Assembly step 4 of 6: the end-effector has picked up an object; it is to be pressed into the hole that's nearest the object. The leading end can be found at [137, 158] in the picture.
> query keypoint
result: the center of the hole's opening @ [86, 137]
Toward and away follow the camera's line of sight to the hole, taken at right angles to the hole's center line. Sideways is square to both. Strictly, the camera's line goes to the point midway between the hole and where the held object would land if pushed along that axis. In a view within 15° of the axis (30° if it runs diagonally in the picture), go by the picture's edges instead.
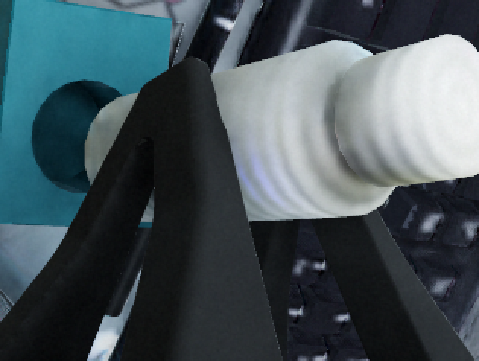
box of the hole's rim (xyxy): [31, 79, 138, 194]
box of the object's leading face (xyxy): [82, 97, 187, 219]
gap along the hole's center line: 25.7 mm
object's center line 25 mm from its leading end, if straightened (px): [202, 173]
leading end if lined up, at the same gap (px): [136, 148]
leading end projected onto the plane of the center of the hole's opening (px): [86, 145]
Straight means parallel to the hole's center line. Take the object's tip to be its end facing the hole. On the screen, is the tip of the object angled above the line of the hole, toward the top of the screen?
No
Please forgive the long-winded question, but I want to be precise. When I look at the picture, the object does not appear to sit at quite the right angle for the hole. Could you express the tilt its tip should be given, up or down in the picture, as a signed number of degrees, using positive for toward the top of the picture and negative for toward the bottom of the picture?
+11°
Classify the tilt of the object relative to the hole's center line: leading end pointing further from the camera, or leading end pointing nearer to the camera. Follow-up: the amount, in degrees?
nearer, 3°
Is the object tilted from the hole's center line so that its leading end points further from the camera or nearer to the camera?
nearer
